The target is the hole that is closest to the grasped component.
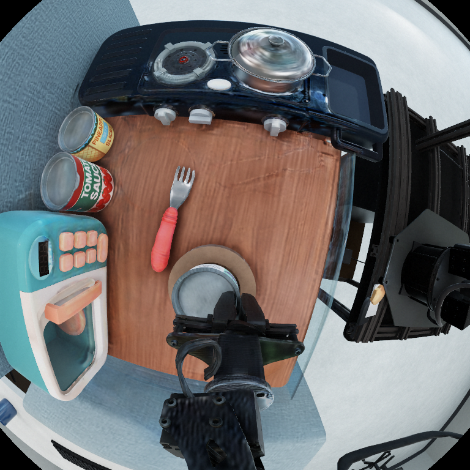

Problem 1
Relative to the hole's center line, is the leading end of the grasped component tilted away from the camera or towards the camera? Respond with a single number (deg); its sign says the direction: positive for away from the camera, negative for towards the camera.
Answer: 3
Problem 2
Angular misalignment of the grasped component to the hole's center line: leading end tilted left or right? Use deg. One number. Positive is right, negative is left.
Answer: 2
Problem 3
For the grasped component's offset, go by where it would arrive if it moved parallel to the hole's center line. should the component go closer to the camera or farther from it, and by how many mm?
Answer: farther from the camera, 3.8 mm
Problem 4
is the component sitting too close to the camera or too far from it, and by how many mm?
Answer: too close to the camera, 3.8 mm
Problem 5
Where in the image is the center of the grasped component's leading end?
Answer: [209, 292]
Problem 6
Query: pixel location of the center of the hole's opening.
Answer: [211, 290]
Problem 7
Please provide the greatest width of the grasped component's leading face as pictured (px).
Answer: 59 px
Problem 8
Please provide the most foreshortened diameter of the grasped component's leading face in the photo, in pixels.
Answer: 56 px
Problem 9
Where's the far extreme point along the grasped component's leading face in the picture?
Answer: [202, 318]
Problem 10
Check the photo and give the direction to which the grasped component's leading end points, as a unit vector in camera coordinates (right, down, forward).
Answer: [-0.01, -0.01, 1.00]
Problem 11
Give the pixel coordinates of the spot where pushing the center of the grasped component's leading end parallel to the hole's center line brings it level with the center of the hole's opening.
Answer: [210, 287]
